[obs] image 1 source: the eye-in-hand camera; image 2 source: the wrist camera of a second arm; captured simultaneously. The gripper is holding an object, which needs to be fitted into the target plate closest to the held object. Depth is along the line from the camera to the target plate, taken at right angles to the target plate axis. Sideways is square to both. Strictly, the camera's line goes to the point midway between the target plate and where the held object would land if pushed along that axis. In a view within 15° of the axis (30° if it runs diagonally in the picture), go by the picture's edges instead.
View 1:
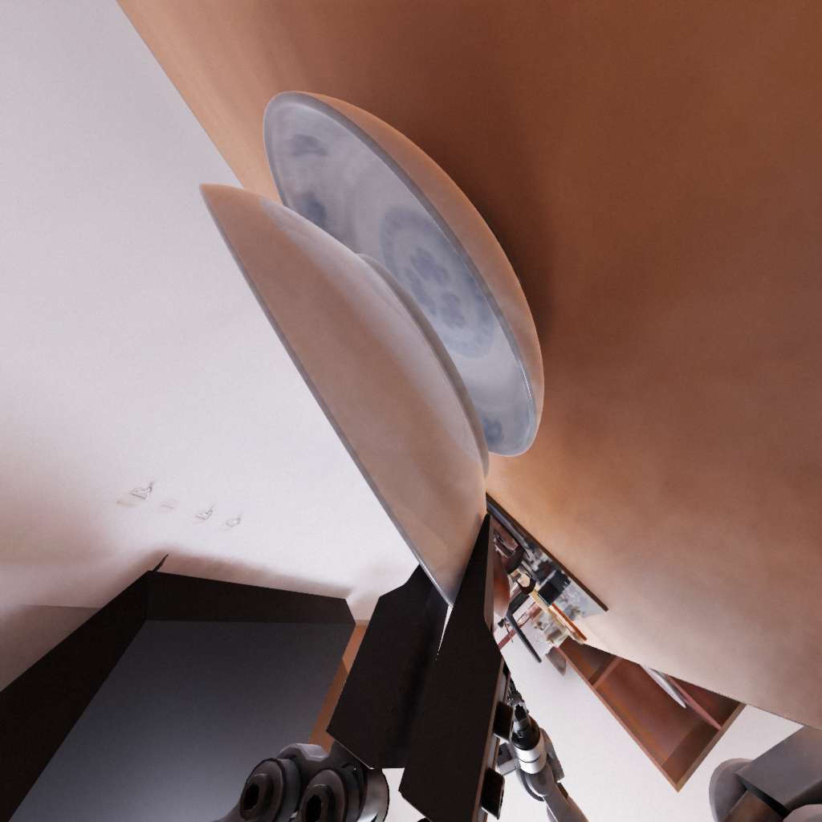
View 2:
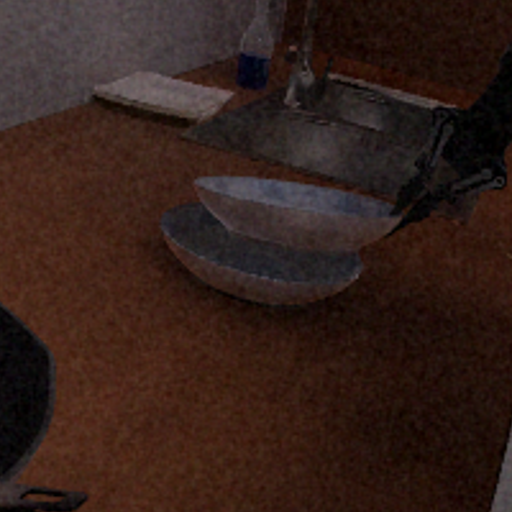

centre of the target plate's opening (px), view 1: (392, 328)
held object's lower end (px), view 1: (412, 377)
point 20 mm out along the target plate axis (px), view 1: (366, 349)
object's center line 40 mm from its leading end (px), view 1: (348, 415)
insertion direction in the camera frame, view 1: [0.75, -0.65, 0.14]
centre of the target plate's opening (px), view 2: (262, 239)
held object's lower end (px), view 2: (293, 239)
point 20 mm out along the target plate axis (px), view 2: (266, 219)
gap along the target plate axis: 12.9 mm
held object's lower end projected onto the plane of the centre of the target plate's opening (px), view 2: (290, 252)
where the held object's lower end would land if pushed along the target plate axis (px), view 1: (430, 362)

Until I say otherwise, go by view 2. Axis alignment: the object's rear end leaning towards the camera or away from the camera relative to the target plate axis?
away

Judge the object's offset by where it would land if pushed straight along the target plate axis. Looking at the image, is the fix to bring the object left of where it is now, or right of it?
The fix is to bring it left.

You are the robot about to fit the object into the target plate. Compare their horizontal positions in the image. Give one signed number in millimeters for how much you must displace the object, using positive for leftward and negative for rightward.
+28.8 mm

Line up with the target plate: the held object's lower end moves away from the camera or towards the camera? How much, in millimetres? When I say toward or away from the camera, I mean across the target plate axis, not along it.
away, 17.3 mm

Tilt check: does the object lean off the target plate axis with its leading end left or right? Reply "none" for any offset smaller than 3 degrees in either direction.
right

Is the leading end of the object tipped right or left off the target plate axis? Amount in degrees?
right, 5 degrees
